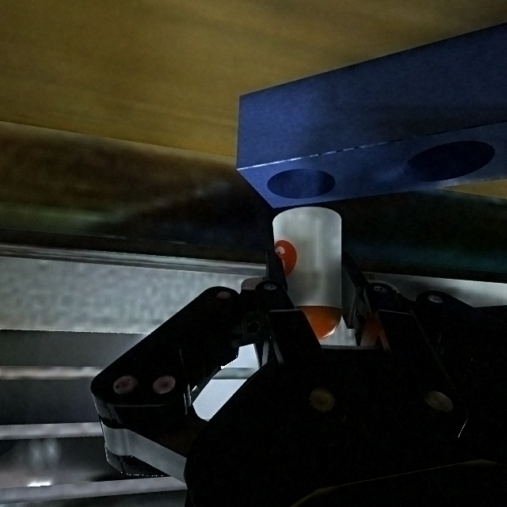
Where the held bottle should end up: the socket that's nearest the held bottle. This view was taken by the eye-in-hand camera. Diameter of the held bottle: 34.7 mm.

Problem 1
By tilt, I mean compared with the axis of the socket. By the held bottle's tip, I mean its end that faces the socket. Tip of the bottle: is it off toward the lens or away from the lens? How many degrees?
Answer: Away from the lens, 4°
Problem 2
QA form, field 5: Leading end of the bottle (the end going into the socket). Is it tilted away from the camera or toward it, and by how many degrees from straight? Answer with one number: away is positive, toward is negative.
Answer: 4°
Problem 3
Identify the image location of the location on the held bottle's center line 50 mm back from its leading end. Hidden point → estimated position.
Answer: (310, 319)
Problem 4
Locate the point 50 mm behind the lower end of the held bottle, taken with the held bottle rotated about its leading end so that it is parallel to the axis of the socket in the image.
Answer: (307, 319)
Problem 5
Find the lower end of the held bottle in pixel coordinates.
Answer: (306, 220)
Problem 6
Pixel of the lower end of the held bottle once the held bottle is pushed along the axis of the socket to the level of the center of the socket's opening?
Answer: (306, 173)
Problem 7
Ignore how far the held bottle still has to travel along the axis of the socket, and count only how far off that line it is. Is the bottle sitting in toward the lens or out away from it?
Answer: in
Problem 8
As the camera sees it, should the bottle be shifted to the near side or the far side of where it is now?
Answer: the far side
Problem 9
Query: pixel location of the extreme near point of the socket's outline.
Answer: (300, 168)
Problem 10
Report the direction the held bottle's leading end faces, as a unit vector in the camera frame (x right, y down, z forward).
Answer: [0.02, -0.95, 0.31]
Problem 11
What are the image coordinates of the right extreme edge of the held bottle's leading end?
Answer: (341, 219)
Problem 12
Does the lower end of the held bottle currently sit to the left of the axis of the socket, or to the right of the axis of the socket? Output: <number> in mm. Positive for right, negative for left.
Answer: 2.9
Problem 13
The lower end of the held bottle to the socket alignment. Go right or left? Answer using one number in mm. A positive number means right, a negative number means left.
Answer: -2.9
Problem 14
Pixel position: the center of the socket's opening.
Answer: (300, 185)
